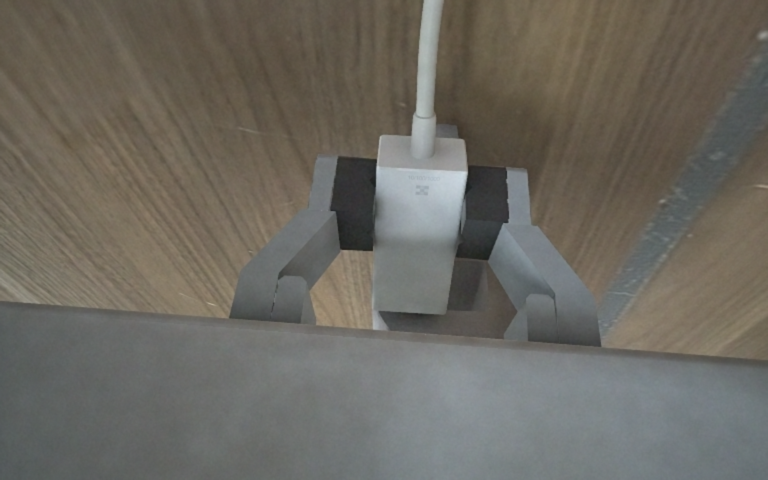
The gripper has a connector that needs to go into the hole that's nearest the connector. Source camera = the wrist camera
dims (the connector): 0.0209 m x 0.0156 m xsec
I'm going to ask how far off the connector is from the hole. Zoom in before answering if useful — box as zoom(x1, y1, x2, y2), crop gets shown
zoom(250, 0, 640, 390)
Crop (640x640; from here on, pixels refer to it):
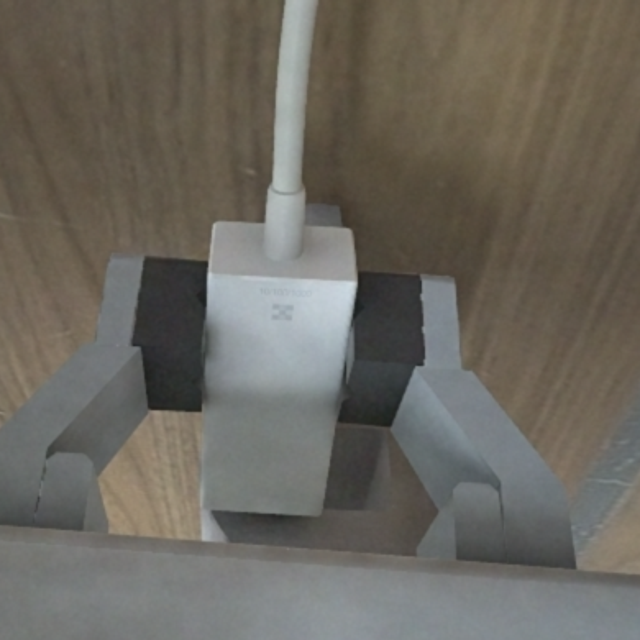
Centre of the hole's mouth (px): [328, 467]
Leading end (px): [261, 480]
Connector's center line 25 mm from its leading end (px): [269, 376]
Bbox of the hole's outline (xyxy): [266, 425, 393, 511]
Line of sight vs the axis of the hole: 30 deg
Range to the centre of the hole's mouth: 16.1 cm
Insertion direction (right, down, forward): [0.00, 0.56, 0.83]
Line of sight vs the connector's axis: 41 deg
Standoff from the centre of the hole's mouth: 3 mm
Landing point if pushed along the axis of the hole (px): [260, 488]
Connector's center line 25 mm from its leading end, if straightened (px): [267, 403]
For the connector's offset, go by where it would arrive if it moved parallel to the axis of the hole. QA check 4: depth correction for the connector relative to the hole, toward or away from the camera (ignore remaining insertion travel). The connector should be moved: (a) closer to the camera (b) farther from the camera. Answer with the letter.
b
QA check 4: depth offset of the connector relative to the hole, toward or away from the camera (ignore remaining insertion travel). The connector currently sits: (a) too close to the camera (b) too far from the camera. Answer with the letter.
a
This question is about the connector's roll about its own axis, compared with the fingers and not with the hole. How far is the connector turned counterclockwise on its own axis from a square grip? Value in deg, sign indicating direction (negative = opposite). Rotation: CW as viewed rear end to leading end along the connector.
1
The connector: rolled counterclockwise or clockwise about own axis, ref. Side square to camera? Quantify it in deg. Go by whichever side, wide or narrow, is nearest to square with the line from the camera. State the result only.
2 deg counterclockwise
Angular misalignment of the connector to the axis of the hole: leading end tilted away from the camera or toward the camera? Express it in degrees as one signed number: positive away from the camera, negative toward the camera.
-13
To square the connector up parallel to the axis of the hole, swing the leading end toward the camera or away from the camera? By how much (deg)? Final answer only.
13 deg away
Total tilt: 13 deg
